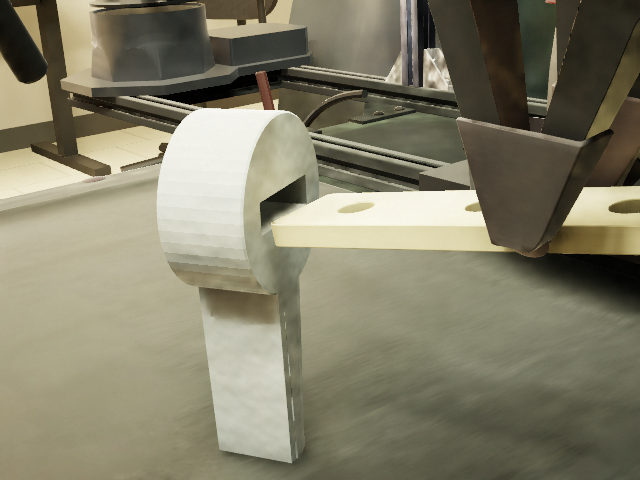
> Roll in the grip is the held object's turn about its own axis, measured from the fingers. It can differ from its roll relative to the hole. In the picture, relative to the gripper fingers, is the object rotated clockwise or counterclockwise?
It's rotated counterclockwise.
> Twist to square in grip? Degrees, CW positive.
+3°
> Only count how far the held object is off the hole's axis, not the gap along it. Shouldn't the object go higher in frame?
Yes
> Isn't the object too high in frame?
No
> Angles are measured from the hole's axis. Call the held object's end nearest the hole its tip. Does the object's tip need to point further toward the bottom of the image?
No
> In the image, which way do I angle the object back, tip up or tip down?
Tip up
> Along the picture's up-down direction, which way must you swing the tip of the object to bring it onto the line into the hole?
Upward
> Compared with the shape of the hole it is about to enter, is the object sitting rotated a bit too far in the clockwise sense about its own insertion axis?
No
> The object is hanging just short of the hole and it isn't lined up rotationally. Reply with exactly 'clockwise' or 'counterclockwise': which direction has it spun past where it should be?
counterclockwise
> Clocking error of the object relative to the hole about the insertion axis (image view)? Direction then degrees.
CCW 2 deg
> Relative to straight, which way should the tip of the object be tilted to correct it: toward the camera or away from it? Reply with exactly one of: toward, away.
toward
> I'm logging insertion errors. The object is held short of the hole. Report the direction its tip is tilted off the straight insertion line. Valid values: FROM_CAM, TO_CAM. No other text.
FROM_CAM
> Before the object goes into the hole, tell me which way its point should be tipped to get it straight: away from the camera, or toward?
Toward
